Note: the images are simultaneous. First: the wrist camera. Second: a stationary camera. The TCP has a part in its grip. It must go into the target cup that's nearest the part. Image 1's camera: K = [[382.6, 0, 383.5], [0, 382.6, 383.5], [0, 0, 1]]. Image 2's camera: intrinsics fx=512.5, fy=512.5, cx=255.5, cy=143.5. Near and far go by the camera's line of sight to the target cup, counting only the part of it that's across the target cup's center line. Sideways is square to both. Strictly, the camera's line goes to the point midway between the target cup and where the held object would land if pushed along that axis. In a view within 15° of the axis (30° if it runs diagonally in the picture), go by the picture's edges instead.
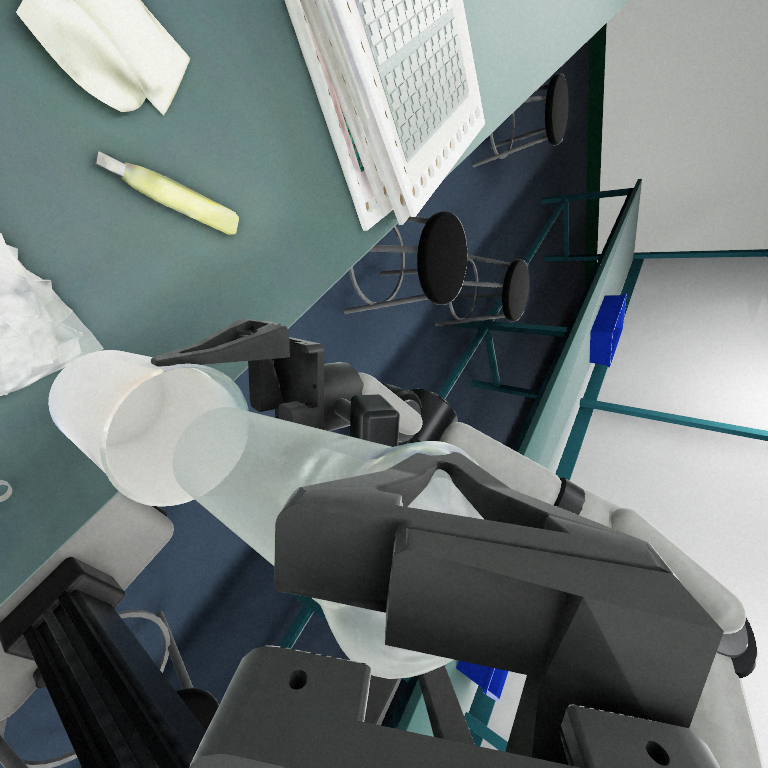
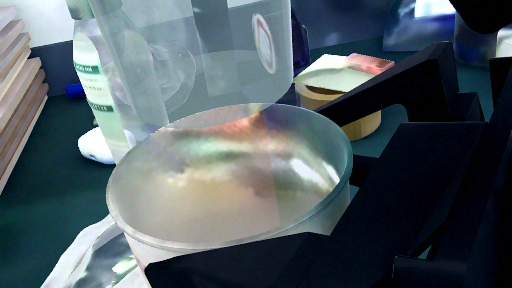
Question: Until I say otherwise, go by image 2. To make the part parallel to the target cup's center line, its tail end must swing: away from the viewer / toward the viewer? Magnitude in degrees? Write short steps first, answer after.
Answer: If it were straight, the part would be seen about 66° from end-on
It's seen about 64° from end-on
Its tail end leans 66 - 64 = 2° toward the viewer, so its leading end points away from the viewer
Answer: 2 degrees away
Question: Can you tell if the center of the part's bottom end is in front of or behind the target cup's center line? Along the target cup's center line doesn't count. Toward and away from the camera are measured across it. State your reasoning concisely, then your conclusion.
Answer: Image 2: leading end at (211, 84), target cup at (228, 161)
Image 1: leading end at (219, 451), target cup at (186, 435)
Let g be the gap along the axis, d the offset away from image 2's camera, and s the offset to the right in image 2
s ≈ 0.4 mm
In image 2 it looks 25.0 mm out along the axis: 0.84 g + 0.54 d = 25.0
In image 1 it looks 19.4 mm out along the axis: 0.52 g - 0.85 d + 0.12 s = 19.4
Solving: g = 31.9 mm, d = -3.3 mm
Answer: in front
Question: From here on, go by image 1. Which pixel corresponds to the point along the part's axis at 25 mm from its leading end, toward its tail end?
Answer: (246, 465)
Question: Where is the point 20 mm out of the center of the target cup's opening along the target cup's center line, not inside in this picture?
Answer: (203, 443)
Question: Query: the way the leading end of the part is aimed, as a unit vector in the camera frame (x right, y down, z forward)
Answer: [-0.81, -0.18, 0.56]
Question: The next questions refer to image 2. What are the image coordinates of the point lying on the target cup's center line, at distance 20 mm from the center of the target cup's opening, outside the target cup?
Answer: (217, 112)
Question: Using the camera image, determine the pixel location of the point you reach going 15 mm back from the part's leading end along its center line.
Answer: (202, 40)
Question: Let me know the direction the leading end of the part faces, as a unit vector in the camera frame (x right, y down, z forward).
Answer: [0.15, 0.82, 0.55]
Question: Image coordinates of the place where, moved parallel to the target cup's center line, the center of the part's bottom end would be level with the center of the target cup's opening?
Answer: (230, 166)
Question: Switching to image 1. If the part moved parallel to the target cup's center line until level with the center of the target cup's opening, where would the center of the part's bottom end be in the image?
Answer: (191, 437)
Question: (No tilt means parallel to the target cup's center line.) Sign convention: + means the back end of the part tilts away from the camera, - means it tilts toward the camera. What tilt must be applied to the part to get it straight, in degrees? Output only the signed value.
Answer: -2
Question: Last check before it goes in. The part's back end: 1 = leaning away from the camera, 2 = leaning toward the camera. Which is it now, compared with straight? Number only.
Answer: 1
